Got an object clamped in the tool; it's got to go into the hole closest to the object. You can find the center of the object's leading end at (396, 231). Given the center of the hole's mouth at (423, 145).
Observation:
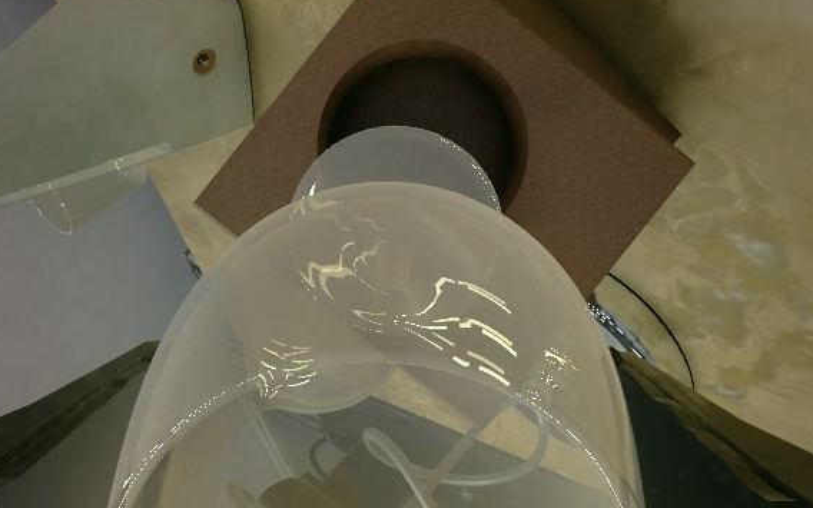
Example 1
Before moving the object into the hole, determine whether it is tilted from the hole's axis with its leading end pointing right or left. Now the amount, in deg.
0 deg
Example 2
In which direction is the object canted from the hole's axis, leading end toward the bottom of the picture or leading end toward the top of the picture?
up
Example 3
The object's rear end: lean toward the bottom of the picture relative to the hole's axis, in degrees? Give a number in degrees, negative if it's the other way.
10
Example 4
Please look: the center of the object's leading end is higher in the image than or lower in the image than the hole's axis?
lower
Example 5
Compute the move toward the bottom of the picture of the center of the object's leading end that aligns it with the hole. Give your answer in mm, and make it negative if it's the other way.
-29.8
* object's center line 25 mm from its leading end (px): (395, 249)
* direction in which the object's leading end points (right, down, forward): [-0.02, -0.21, 0.98]
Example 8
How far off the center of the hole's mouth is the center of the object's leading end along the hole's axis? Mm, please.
Unclear from nearly end-on: roughly 0 to 30 mm. A look from the side would settle it.
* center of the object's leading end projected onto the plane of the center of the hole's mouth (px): (396, 229)
